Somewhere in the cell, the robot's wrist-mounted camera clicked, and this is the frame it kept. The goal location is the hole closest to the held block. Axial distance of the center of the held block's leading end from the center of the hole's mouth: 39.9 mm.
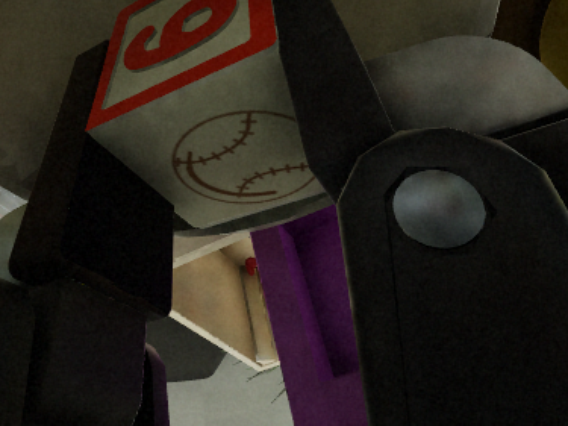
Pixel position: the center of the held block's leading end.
[267, 135]
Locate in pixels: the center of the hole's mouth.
[366, 260]
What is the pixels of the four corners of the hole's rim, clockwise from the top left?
[273, 222], [402, 163], [505, 318], [320, 382]
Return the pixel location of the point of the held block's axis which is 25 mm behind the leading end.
[192, 45]
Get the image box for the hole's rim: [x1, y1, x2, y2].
[273, 163, 505, 382]
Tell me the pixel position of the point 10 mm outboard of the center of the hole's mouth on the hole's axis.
[351, 241]
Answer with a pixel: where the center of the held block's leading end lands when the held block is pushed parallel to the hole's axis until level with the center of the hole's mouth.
[341, 229]
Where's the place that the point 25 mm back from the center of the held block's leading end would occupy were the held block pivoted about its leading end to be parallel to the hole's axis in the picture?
[194, 43]
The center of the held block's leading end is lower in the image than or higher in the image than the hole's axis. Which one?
higher
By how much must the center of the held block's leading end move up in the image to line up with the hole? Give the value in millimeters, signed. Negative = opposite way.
-8.2
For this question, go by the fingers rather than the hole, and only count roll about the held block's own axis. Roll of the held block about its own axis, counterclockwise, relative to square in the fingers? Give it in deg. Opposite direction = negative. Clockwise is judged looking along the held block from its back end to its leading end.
-2
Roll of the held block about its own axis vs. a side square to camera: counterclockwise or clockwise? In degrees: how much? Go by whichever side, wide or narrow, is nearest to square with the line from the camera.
clockwise, 25°
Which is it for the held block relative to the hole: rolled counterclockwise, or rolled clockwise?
clockwise
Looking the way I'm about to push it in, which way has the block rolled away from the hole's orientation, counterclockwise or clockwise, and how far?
Clockwise, 10°.
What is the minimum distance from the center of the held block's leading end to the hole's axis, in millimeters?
8.9 mm
